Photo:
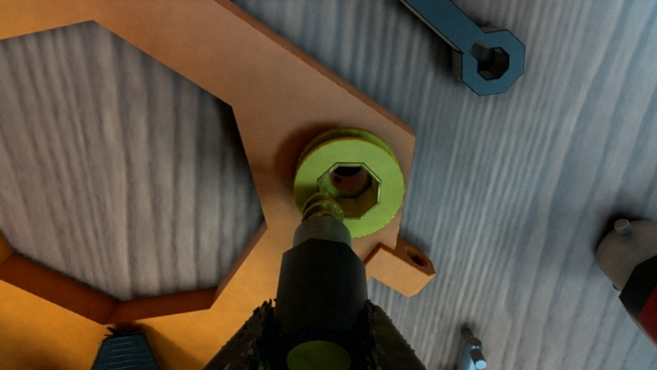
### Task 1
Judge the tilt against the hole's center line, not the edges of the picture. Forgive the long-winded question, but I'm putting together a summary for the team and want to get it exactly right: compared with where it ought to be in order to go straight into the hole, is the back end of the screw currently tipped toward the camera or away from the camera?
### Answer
Away

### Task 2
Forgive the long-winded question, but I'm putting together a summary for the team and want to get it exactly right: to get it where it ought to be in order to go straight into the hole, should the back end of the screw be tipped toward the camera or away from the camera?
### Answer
Toward

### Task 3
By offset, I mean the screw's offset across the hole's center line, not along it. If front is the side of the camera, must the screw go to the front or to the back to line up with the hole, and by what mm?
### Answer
To the front, 3.2 mm.

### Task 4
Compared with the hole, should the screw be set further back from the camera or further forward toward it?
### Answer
Further forward

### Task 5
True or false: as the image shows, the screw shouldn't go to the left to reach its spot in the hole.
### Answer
True
